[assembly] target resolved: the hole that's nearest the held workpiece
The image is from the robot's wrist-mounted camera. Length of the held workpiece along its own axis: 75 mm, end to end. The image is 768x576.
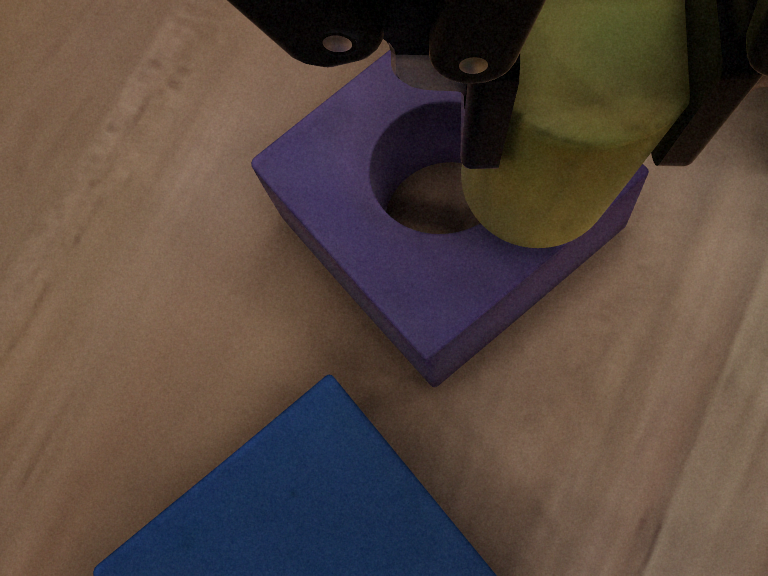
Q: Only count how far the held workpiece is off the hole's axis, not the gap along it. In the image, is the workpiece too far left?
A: No
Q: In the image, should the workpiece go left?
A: Yes
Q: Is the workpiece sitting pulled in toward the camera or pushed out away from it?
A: Pulled in toward the camera, 5.6 mm.
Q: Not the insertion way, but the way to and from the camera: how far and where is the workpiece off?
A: 5.6 mm too close to the camera
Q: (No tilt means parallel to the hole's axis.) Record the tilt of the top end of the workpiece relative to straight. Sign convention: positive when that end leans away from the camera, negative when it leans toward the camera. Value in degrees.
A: -8.4°
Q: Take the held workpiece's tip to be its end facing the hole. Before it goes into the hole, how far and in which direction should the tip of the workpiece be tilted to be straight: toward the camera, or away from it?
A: 8.4° toward the camera
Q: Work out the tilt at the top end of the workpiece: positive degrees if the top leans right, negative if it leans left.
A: +4.3°
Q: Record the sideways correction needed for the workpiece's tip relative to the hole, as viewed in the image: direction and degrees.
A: Right, 4.3°
